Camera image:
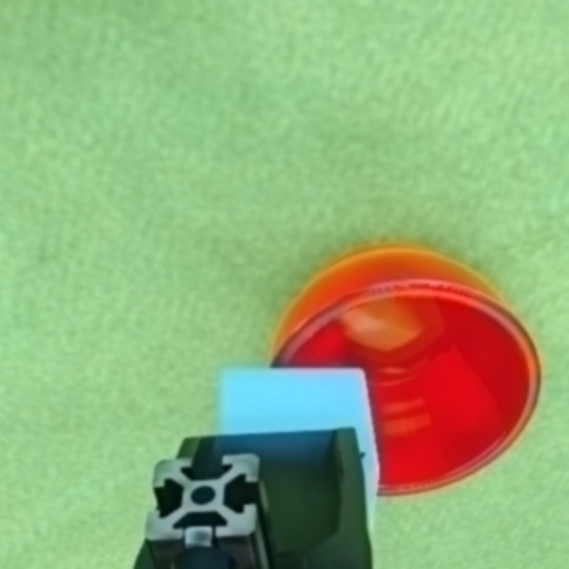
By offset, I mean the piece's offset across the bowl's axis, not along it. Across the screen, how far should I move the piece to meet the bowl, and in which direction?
19.3 mm to the right

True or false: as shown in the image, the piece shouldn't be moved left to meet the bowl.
True

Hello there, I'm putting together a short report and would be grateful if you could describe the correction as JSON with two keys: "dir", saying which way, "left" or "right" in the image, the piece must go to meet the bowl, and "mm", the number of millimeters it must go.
{"dir": "right", "mm": 19.3}
